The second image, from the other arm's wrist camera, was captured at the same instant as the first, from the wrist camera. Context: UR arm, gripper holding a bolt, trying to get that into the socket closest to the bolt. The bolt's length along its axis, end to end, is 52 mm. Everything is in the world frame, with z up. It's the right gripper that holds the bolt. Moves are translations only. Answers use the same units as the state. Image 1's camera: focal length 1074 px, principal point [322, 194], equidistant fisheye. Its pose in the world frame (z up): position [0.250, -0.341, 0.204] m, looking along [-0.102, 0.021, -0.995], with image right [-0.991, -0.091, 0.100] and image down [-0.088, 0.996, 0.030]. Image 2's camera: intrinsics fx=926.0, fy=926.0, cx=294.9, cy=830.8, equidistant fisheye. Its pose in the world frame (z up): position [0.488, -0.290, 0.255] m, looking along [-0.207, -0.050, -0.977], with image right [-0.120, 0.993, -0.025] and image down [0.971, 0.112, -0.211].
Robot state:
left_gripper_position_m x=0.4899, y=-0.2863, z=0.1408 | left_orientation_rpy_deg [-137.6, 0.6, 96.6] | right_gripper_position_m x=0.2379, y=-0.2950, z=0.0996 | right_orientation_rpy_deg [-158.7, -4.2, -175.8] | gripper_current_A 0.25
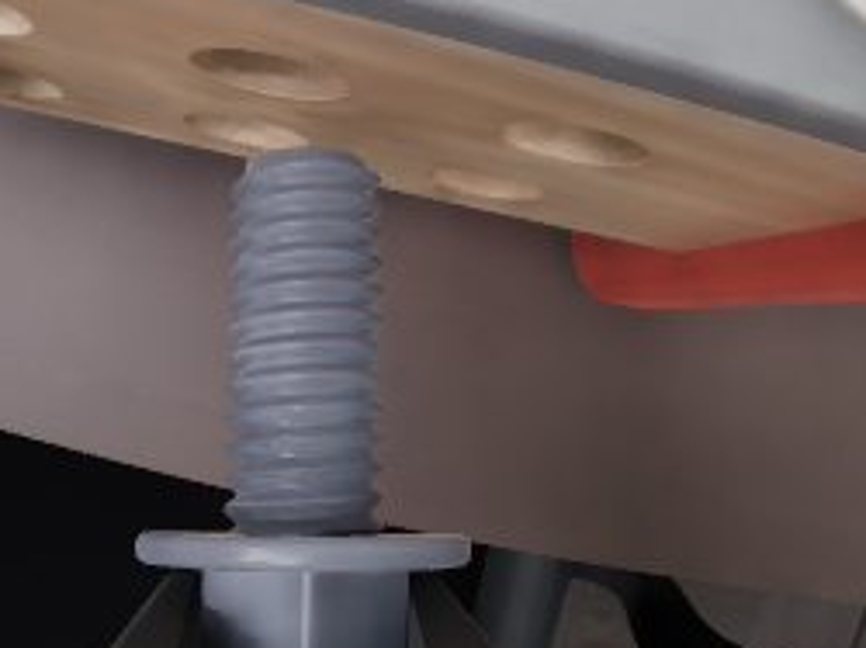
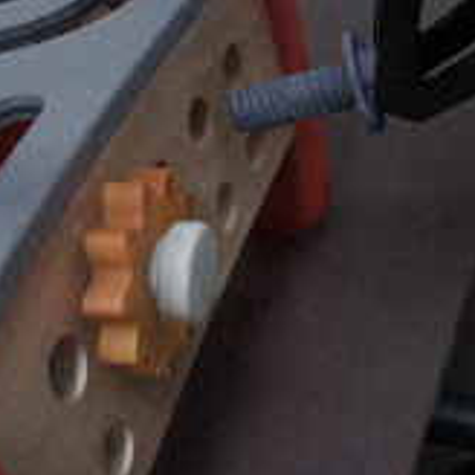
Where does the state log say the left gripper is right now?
x=0.4899, y=-0.2863, z=0.1408

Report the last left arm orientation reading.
[-137.6, 0.6, 96.6]

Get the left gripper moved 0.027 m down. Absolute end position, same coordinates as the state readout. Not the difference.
x=0.4899, y=-0.2863, z=0.1138
